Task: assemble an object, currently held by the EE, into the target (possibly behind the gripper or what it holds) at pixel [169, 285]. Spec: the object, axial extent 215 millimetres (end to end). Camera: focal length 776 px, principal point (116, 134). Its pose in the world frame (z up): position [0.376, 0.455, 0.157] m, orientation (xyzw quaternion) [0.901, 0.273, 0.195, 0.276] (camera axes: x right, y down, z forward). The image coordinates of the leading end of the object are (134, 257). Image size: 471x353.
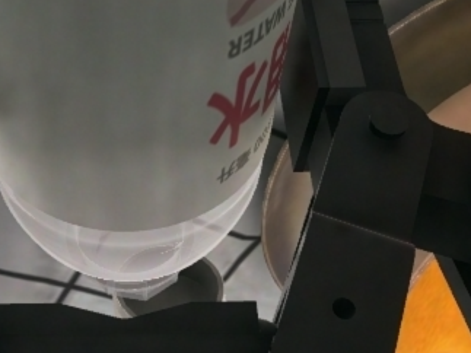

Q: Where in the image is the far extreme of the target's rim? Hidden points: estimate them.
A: (168, 249)
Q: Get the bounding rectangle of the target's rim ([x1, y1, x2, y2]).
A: [120, 249, 218, 325]
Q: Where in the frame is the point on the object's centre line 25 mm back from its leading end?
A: (133, 202)
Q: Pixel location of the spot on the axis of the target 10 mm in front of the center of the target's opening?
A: (170, 259)
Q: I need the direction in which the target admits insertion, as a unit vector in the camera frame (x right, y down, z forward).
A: [0.02, 0.78, 0.62]
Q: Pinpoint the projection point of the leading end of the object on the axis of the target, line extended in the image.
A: (170, 256)
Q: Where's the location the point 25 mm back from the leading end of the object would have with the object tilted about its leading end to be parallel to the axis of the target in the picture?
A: (134, 184)
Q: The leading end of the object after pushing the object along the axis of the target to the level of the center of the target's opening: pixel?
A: (135, 286)
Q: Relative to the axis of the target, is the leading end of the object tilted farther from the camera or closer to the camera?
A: farther
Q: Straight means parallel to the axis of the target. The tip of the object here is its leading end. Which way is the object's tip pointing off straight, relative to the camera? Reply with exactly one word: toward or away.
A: away
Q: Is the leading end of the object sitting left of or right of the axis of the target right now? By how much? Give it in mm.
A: 8.9 mm left
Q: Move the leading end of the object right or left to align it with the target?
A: right
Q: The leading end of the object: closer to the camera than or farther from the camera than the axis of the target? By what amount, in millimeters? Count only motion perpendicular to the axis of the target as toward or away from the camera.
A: 0.7 mm closer
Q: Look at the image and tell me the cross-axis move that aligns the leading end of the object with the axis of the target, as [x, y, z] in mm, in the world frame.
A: [6.9, 5.5, 1.5]
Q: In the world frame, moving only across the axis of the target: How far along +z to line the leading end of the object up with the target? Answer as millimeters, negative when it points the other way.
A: +1.5
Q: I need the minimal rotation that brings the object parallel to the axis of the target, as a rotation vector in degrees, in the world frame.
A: [-10, -8, -3]
